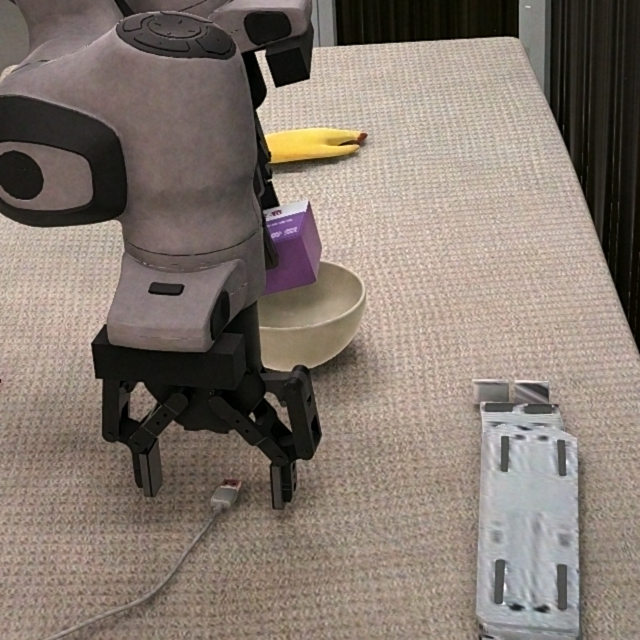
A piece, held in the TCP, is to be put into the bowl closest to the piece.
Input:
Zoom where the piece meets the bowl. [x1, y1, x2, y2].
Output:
[160, 130, 450, 420]
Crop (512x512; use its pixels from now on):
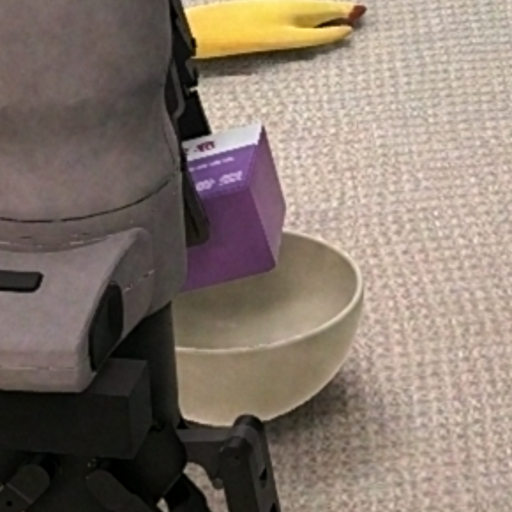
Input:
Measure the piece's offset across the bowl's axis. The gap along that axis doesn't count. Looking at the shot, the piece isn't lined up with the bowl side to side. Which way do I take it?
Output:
Right
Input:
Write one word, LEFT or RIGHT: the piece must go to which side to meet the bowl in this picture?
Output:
RIGHT
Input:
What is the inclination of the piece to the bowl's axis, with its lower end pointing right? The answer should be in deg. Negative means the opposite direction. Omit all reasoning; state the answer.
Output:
14
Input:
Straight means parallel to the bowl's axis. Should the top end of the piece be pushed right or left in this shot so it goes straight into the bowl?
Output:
Right.
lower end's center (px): (207, 257)
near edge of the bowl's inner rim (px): (232, 348)
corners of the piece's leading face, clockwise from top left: (135, 246), (287, 208), (282, 270), (124, 309)
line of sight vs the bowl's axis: 63°
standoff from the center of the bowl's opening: 14.6 mm
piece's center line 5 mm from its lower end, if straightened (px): (206, 247)
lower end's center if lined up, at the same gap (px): (225, 256)
